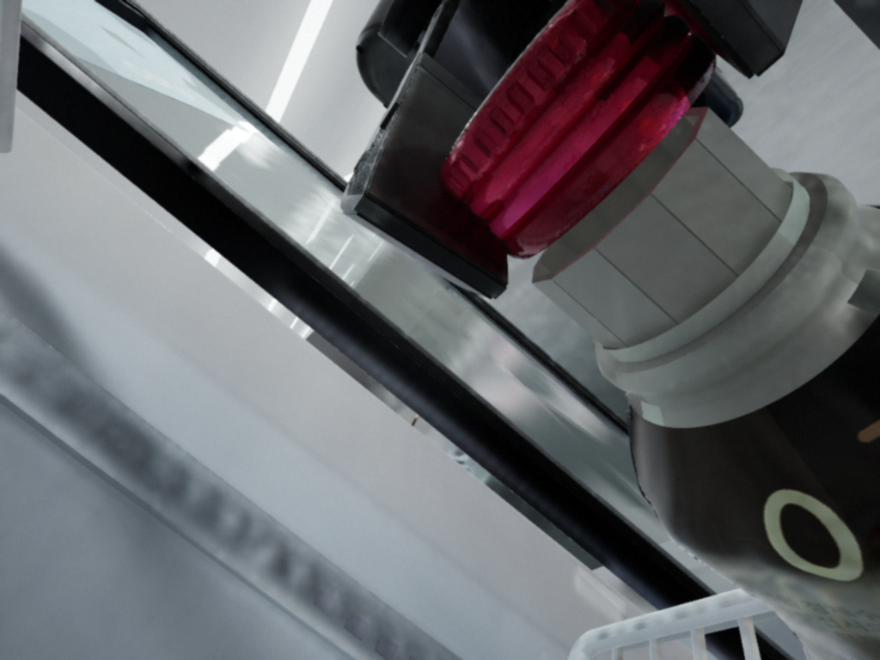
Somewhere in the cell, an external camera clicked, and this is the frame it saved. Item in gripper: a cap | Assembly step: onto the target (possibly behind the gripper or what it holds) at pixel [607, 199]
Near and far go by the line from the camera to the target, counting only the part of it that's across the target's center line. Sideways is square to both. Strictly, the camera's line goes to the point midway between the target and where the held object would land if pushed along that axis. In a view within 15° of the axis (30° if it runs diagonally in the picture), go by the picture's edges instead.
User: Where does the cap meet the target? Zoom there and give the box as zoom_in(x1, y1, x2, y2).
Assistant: zoom_in(400, 0, 820, 420)
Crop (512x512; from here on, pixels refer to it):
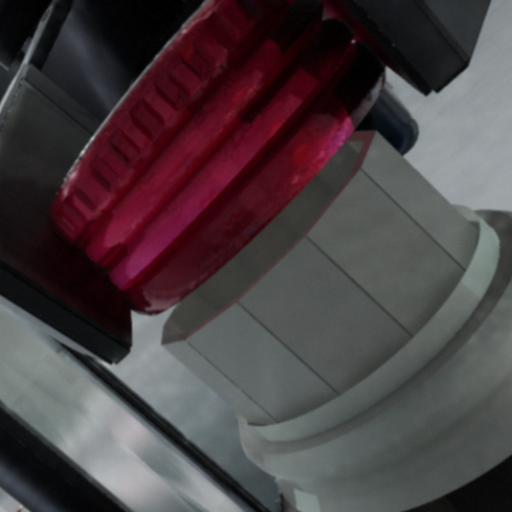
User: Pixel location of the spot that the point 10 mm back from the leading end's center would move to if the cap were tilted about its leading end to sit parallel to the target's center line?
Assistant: (193, 153)
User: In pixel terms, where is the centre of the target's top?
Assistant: (253, 242)
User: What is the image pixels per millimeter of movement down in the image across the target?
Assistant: 8.9
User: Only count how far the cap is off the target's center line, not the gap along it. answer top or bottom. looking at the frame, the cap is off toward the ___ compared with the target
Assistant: top
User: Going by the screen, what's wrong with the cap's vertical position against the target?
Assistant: It's high
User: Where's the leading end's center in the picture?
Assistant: (251, 208)
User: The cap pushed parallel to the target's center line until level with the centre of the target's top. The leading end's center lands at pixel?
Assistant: (267, 222)
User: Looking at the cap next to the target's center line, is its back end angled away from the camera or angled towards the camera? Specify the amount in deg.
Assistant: 1 degree away
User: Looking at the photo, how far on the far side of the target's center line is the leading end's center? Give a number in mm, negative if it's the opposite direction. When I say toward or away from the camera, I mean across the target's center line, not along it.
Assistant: 3
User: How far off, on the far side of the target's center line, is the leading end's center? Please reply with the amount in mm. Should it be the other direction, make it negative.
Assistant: 3
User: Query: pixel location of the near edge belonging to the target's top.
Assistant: (274, 267)
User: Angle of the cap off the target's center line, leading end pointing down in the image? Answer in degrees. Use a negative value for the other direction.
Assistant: 1
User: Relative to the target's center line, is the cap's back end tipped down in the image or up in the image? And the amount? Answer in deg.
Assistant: 1 degree up
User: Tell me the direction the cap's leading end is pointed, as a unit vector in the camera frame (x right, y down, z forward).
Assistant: [0.74, 0.66, 0.10]
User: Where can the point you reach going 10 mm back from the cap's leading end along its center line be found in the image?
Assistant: (194, 152)
